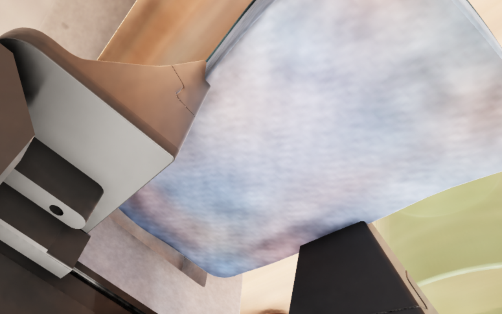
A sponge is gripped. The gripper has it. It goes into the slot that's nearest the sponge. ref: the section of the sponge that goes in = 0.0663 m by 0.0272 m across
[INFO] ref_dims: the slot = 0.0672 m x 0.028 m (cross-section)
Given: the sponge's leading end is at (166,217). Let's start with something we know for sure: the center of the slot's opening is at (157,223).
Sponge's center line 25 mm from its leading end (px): (206,190)
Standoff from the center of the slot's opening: 10 mm
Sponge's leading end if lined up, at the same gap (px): (172,214)
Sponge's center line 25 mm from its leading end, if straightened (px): (211,190)
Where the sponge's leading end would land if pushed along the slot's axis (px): (151,226)
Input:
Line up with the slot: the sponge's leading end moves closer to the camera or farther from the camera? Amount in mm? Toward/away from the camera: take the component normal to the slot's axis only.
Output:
4 mm farther
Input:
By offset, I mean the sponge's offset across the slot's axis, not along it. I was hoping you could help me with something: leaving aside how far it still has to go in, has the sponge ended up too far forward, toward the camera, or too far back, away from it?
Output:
forward
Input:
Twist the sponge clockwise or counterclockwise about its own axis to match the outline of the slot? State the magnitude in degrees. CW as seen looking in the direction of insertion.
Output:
2° counterclockwise
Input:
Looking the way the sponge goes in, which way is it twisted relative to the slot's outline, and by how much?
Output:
Clockwise, 2°
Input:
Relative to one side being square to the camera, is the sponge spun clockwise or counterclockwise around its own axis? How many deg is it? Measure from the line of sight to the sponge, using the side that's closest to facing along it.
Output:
26° counterclockwise
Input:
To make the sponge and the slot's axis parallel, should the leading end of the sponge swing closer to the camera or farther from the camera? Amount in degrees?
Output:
6° closer
